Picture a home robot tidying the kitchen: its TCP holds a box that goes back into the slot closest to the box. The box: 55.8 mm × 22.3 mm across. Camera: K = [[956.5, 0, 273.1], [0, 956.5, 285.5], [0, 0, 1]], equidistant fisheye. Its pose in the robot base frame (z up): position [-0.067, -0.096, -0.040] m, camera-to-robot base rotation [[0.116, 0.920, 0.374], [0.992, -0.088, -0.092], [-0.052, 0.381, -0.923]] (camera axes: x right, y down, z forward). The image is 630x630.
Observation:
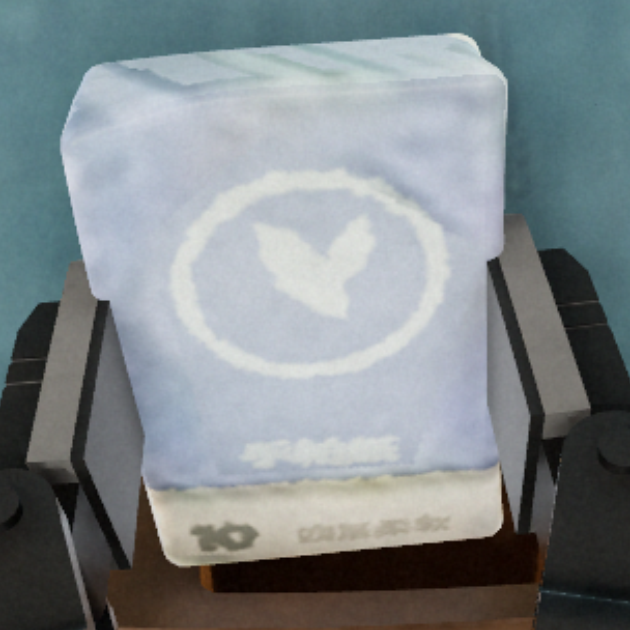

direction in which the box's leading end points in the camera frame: [0.12, 0.85, 0.51]

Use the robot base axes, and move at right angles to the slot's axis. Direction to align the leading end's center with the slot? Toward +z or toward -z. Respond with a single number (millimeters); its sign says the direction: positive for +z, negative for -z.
2.2
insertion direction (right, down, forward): [0.06, 0.92, 0.38]
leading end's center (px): x=327, y=513
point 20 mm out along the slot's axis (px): x=376, y=435

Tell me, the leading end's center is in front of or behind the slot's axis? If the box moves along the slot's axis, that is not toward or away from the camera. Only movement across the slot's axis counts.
behind

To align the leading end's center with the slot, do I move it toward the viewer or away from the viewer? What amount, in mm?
toward, 2.2 mm

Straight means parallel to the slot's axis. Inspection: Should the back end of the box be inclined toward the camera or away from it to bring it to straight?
The back end should be inclined 9° away from the camera.
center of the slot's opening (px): x=377, y=538

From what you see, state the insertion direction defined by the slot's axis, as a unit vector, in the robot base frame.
[1.00, -0.05, 0.00]
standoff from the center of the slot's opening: 3.9 mm
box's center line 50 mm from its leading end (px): x=295, y=245
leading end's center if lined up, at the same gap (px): x=377, y=520
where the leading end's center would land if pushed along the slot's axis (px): x=328, y=532

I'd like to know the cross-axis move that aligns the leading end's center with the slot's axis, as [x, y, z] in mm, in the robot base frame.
[0.4, 8.0, 2.2]

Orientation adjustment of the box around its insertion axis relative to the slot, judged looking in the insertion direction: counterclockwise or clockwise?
clockwise

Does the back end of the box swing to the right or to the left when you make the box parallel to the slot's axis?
right

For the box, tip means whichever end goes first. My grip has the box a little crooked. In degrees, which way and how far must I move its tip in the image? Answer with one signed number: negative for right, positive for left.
3°
